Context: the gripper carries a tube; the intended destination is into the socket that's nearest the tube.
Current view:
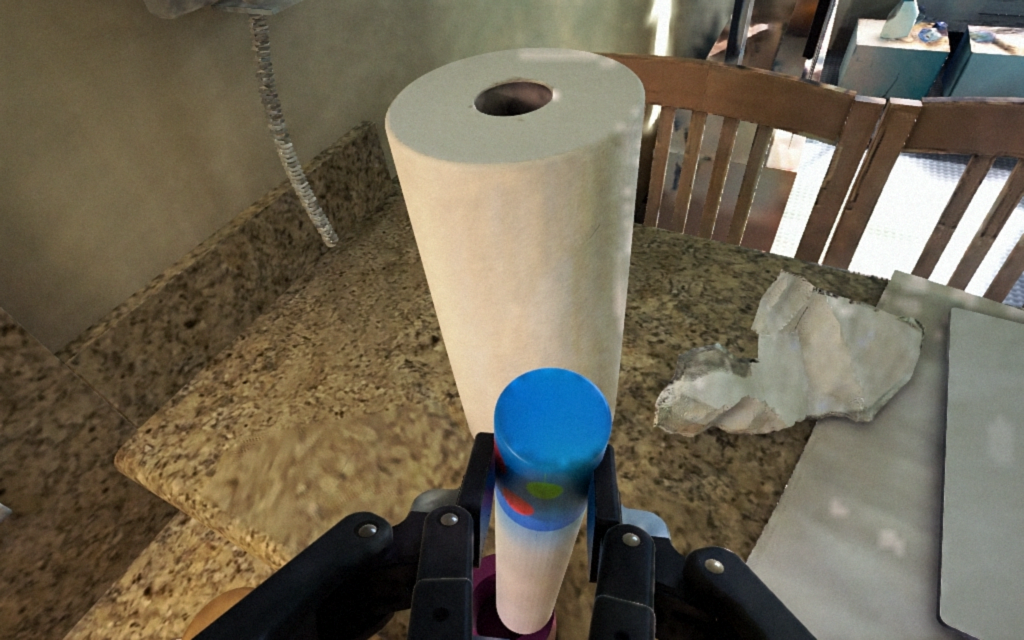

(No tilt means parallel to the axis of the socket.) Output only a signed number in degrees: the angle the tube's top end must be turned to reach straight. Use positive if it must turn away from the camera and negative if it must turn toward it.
4
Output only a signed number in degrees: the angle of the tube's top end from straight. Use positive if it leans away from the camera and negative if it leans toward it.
-4
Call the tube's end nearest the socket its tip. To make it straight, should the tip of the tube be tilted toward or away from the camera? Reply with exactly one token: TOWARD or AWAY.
TOWARD
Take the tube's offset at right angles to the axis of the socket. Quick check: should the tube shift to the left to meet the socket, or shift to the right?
It should shift to the left.
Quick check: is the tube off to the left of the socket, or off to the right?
It's off to the right.
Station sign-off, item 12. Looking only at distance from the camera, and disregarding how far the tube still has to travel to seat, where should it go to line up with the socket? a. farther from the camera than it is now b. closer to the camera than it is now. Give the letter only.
a
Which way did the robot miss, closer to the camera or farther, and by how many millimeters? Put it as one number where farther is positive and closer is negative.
-4.4 mm
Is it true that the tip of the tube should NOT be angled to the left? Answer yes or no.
yes
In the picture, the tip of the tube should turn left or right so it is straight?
right
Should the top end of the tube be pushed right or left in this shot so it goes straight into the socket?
Left.
